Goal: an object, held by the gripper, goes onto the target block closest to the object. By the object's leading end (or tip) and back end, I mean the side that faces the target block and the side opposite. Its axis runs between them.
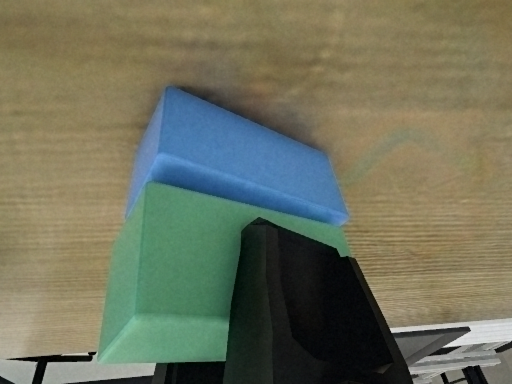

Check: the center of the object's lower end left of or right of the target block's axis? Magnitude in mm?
Left, 3 mm

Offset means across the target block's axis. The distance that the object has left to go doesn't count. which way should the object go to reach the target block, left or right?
right

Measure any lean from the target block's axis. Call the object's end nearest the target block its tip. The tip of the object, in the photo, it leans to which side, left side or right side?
left

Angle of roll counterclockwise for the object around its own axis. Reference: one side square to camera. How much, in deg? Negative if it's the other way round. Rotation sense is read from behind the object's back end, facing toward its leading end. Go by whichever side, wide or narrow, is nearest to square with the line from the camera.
-32

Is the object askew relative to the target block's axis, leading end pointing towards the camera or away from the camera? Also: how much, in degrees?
Towards, 3°

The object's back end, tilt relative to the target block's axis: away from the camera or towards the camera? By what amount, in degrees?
Away, 3°
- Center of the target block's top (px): [243, 221]
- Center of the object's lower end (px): [233, 234]
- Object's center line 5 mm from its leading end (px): [235, 250]
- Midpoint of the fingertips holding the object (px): [253, 268]
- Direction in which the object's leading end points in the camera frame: [-0.14, -0.78, 0.60]
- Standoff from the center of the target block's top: 4 mm
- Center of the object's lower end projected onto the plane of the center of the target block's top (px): [232, 222]
